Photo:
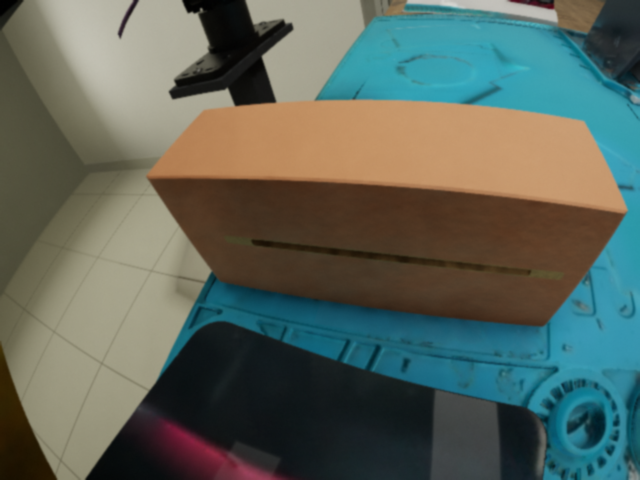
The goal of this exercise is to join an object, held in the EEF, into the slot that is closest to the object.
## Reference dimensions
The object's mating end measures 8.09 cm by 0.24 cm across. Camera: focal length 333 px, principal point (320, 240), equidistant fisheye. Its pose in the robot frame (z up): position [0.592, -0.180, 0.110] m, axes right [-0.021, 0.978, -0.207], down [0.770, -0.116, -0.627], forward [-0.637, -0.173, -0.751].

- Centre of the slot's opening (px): (384, 257)
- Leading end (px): (364, 369)
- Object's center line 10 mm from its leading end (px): (346, 411)
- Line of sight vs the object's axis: 63°
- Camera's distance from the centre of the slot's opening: 9.1 cm
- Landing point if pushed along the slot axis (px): (391, 242)
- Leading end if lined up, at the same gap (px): (358, 376)
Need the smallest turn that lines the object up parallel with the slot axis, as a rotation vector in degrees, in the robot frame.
[3, 12, 6]
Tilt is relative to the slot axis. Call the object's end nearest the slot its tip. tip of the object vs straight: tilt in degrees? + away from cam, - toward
+12°
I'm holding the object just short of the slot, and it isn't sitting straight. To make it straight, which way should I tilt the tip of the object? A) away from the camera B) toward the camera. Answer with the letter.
B
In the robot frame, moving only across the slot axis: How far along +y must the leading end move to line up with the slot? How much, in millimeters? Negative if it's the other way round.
-2.0
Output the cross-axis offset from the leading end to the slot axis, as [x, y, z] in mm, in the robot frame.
[-0.5, -2.0, -6.7]
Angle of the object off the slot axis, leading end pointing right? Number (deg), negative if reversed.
8
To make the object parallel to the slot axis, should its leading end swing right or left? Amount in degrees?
8° left
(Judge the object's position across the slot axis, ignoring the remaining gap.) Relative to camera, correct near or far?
Far
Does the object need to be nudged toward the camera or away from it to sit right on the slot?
Away from it
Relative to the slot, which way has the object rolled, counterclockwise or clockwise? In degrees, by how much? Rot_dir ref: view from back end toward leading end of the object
1° clockwise
